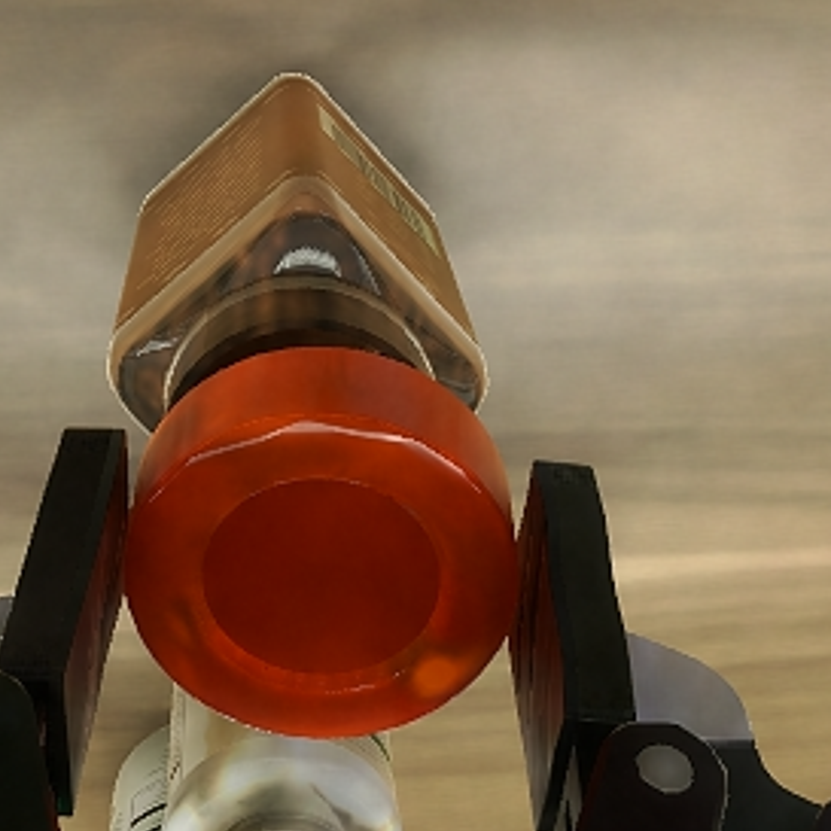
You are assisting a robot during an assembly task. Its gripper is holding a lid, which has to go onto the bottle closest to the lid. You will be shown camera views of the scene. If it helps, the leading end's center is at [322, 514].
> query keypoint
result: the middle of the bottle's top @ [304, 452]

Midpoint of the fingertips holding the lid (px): [325, 490]
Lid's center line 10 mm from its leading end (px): [322, 562]
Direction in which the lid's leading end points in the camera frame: [0.01, -0.48, 0.87]
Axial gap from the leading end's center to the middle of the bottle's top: 19.6 mm
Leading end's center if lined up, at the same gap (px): [309, 526]
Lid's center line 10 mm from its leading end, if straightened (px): [326, 558]
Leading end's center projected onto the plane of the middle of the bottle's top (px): [316, 441]

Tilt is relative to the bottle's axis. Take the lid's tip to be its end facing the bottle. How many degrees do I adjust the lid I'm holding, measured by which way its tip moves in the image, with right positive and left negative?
-3°

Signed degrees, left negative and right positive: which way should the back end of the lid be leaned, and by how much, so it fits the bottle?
+3°

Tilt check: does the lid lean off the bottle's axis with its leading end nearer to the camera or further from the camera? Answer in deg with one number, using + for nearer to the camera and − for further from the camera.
3

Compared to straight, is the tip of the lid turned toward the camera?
Yes

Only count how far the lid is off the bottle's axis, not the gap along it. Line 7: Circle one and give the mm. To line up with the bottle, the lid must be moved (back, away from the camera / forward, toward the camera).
Back, away from the camera, 1.5 mm

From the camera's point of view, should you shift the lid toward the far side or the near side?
The far side
